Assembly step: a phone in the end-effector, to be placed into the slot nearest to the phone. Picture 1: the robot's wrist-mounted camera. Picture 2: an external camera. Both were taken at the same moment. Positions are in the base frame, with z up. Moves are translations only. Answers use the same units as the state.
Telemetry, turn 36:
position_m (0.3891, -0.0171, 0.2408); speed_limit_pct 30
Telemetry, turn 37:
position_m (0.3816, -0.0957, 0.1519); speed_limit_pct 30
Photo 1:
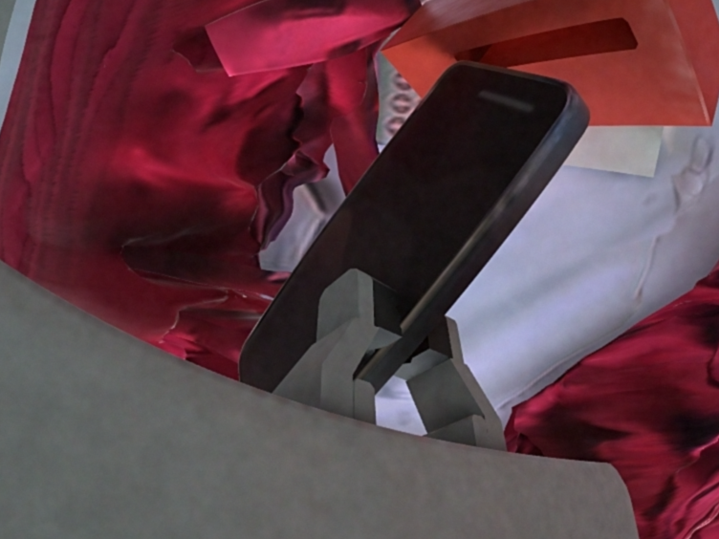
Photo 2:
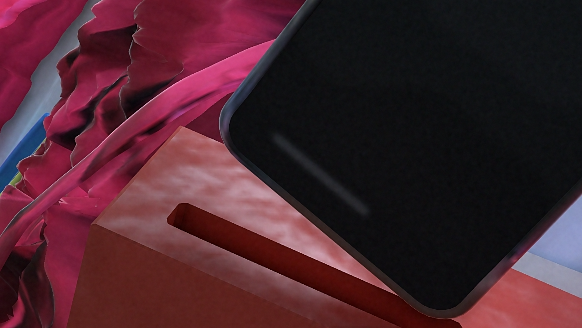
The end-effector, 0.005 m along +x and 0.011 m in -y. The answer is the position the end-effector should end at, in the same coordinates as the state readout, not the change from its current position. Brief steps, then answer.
Now at (0.3816, -0.0957, 0.1519)
Move by (0.0050, -0.0110, 0.0000)
x: 0.3816 + 0.0050 = 0.3866
y: -0.0957 - 0.0110 = -0.1067
z: 0.1519 + 0.0000 = 0.1519
=> (0.3866, -0.1067, 0.1519)
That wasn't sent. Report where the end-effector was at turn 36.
(0.3891, -0.0171, 0.2408)
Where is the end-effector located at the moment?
(0.3816, -0.0957, 0.1519)
